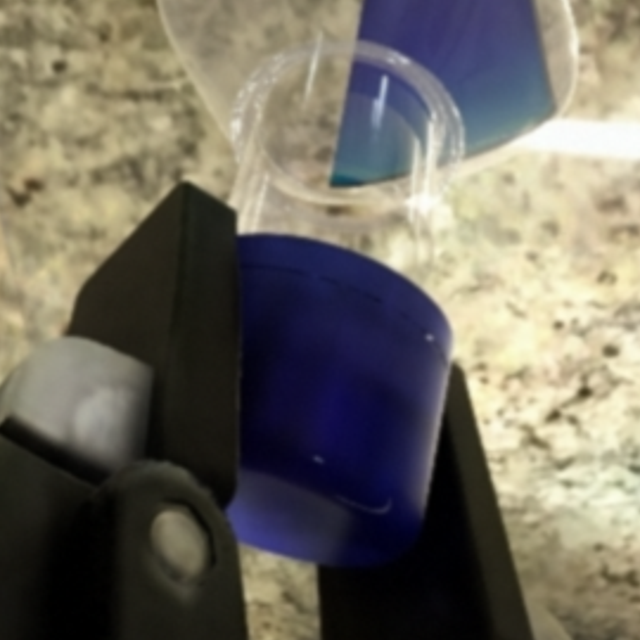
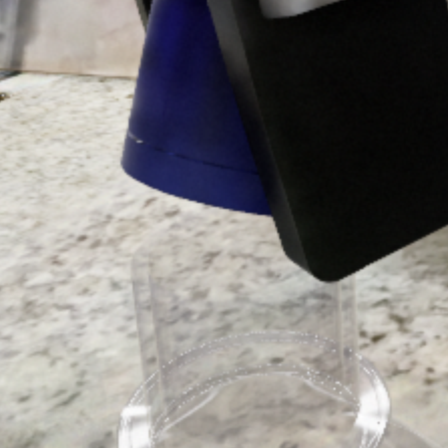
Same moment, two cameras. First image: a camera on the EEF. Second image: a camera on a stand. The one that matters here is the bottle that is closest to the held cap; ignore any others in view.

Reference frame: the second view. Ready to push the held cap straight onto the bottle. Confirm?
Not yet. Tilt the held cap's back end 14.2° to the left and 10.7° toward the viewer, pivoting on its leading end. Shift the held cap 0.20 cm to the left and 0.32 cm toward the viewer. Then guide it straight on.
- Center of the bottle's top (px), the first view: (326, 245)
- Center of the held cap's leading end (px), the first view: (317, 310)
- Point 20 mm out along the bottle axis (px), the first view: (302, 385)
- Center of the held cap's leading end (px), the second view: (257, 183)
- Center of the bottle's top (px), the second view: (244, 250)
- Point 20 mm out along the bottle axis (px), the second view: (231, 81)
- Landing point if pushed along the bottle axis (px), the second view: (260, 235)
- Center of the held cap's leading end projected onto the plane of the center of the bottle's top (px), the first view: (324, 269)
